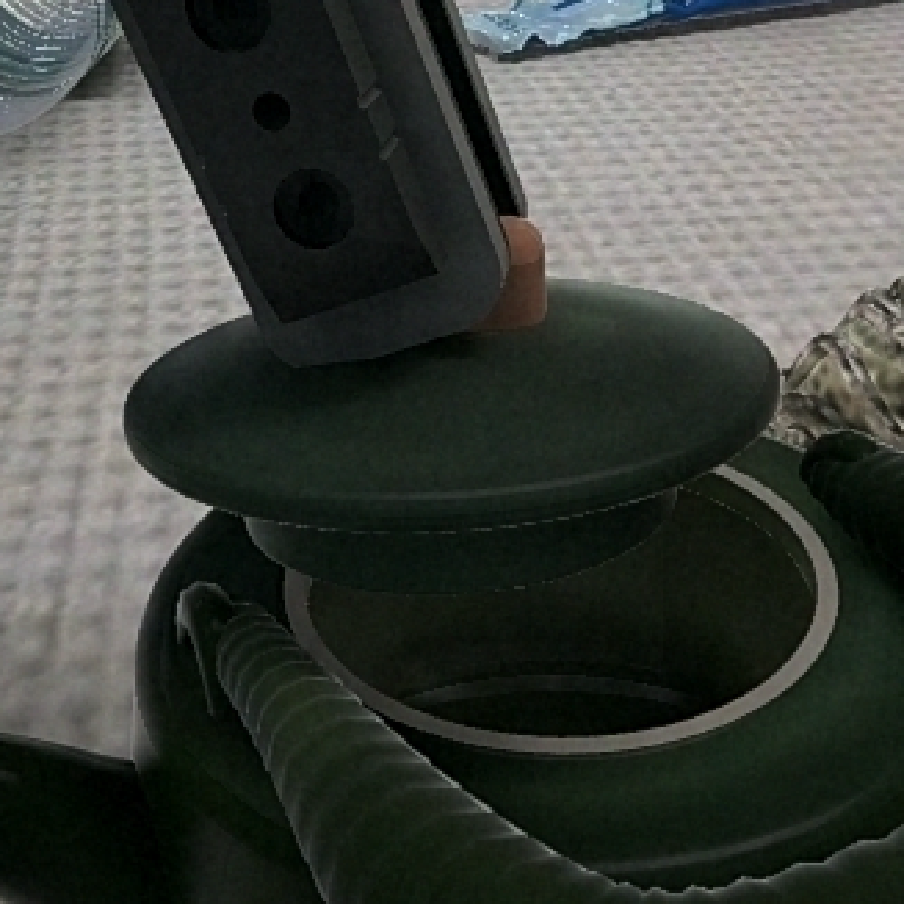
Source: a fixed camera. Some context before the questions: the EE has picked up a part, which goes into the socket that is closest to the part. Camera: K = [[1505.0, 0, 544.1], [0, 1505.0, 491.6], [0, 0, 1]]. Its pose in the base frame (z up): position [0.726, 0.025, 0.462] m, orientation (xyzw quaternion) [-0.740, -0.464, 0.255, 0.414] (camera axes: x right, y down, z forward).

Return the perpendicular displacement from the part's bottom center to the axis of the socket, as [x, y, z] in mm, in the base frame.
[2.0, 9.9, 0.0]
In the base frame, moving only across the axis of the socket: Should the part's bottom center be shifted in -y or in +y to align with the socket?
+y
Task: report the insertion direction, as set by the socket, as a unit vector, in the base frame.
[0.00, 0.00, -1.00]
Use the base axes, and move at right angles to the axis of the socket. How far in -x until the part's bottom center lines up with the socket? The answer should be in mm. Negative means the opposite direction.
-2
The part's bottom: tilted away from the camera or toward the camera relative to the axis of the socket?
Toward
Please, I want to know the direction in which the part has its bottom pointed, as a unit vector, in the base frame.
[0.14, -0.02, -0.99]
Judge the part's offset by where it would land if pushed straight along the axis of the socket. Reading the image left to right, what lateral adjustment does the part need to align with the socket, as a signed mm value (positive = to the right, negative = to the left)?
+10 mm
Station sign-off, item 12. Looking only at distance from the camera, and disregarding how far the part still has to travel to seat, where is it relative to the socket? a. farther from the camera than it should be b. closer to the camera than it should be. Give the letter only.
b
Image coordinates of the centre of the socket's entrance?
(560, 567)
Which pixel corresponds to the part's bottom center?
(462, 495)
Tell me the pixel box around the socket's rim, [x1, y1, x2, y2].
[306, 441, 818, 731]
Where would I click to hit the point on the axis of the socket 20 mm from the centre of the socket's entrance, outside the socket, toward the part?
(563, 395)
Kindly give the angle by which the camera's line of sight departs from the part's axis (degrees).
66
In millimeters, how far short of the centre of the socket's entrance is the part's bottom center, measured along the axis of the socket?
10 mm
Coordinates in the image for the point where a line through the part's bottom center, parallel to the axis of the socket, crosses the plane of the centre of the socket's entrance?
(464, 580)
